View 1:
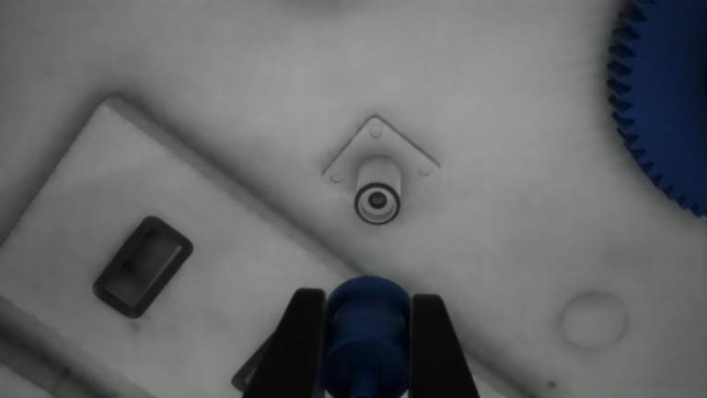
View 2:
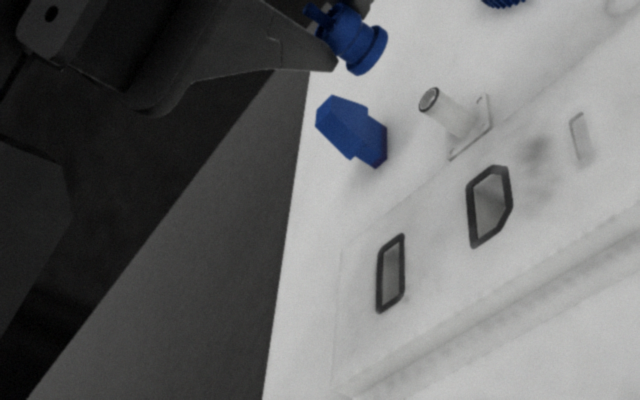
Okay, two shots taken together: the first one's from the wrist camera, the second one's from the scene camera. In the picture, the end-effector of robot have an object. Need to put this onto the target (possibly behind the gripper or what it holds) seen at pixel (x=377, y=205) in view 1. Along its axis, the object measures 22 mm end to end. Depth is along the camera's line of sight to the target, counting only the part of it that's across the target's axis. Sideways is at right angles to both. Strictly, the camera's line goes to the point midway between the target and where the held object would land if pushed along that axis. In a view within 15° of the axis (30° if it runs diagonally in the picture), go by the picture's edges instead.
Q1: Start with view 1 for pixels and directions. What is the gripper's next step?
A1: Shift the object 7.6 mm toward the viewer. Then push it straight on.
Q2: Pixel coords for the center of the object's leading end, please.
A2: [370, 314]
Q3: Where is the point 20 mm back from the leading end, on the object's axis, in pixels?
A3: [364, 395]
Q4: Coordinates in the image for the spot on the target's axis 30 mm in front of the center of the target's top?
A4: [369, 287]
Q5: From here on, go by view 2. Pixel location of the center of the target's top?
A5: [427, 99]
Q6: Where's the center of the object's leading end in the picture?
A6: [371, 54]
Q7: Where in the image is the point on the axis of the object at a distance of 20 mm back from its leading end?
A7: [312, 11]
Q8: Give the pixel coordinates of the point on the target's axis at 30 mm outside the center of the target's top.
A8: [347, 42]
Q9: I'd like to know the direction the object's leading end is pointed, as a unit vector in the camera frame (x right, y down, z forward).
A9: [0.79, 0.47, 0.40]
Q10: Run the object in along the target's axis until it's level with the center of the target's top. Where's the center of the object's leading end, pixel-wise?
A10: [439, 102]
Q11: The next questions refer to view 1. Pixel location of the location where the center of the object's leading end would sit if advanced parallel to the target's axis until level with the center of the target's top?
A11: [376, 242]
